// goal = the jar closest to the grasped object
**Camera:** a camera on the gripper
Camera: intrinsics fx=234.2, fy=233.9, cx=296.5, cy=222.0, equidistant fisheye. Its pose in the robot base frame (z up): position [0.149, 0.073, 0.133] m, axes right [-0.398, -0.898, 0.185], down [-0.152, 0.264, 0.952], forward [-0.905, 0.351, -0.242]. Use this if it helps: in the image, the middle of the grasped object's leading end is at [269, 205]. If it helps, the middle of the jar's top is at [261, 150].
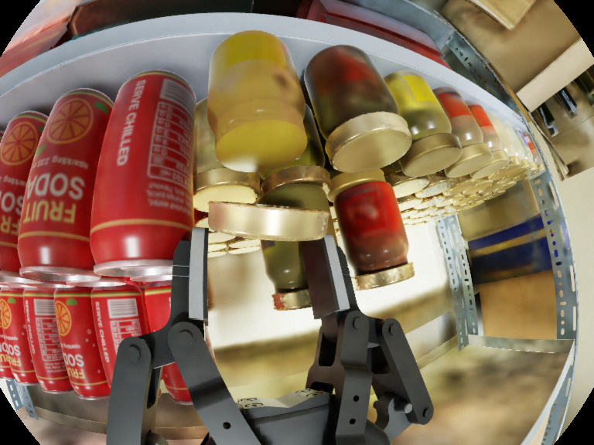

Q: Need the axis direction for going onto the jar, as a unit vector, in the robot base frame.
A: [0.00, 0.00, -1.00]

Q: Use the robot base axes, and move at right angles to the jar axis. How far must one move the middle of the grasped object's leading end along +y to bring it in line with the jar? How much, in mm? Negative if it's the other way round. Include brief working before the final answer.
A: Move right ≈ 0.6 mm, along [-0.46, -0.89, 0.00]
Move to the far side ≈ 0.3 mm, along [-0.89, 0.46, 0.00]
y: 0.6 × -0.89 + 0.3 × 0.46 = -0.4 mm
Answer: -0.4

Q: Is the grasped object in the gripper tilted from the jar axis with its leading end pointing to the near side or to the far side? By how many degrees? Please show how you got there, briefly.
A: If it were straight, the grasped object would be seen about 71° from end-on
It's seen about 91° from end-on
Its back end leans 91 - 71 = 20° to the far side, so its leading end points to the near side
Answer: 20 deg to the near side

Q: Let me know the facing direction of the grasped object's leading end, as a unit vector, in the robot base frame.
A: [0.19, -0.37, -0.91]

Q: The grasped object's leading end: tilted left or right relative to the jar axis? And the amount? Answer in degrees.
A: 14 deg right

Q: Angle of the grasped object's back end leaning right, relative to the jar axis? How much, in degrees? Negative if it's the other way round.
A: -14

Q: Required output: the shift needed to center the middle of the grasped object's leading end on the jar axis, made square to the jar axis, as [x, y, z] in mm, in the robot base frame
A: [-0.5, -0.4, 0.0]

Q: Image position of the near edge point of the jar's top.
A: [257, 120]

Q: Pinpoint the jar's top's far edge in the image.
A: [264, 171]

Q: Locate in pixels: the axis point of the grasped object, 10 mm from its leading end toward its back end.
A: [267, 229]

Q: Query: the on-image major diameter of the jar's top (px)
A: 93

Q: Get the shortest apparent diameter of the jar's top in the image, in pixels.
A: 50

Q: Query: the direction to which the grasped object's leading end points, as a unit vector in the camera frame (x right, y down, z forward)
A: [0.09, -0.99, -0.08]

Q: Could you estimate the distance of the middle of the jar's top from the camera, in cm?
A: 11.1 cm

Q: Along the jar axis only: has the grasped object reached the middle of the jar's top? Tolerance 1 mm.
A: no

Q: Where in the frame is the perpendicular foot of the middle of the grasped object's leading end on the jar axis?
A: [270, 205]

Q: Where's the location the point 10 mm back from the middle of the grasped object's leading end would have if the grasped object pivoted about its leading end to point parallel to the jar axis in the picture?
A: [272, 228]

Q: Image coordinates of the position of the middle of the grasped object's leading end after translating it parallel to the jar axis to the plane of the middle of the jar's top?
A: [260, 149]
